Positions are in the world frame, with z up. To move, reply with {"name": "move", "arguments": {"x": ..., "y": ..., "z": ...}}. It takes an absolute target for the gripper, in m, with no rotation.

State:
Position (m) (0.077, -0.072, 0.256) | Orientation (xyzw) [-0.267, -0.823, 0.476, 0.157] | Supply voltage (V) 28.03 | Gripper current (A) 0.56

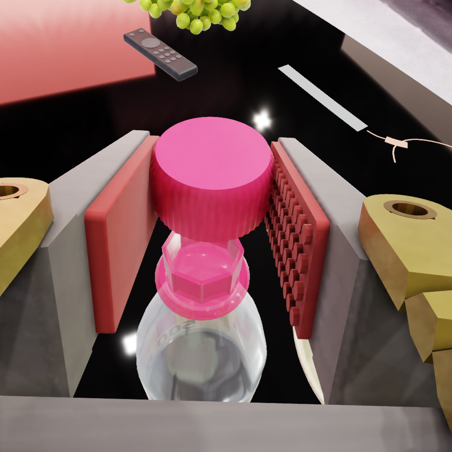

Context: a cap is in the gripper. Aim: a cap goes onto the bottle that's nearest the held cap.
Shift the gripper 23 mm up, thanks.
{"name": "move", "arguments": {"x": 0.077, "y": -0.072, "z": 0.279}}

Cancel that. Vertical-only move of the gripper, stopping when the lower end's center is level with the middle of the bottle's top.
{"name": "move", "arguments": {"x": 0.077, "y": -0.072, "z": 0.235}}
